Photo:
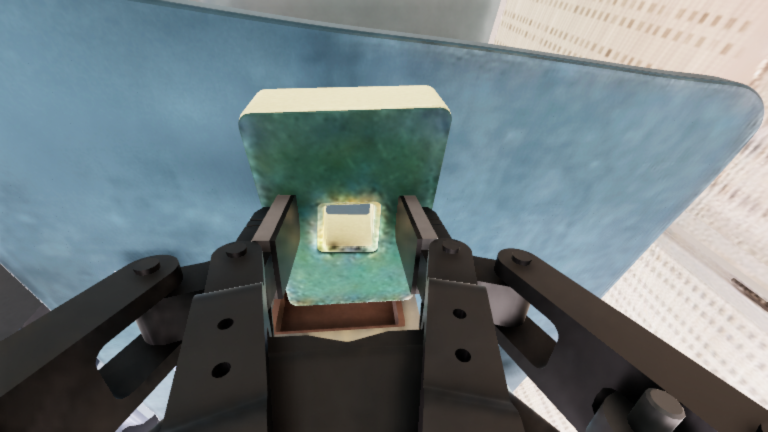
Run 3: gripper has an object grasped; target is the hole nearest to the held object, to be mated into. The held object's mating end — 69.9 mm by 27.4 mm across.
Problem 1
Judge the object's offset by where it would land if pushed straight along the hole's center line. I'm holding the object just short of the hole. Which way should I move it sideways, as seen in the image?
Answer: Left.
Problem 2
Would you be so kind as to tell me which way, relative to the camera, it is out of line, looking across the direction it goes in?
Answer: Away from the camera
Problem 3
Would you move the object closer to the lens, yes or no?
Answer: Yes
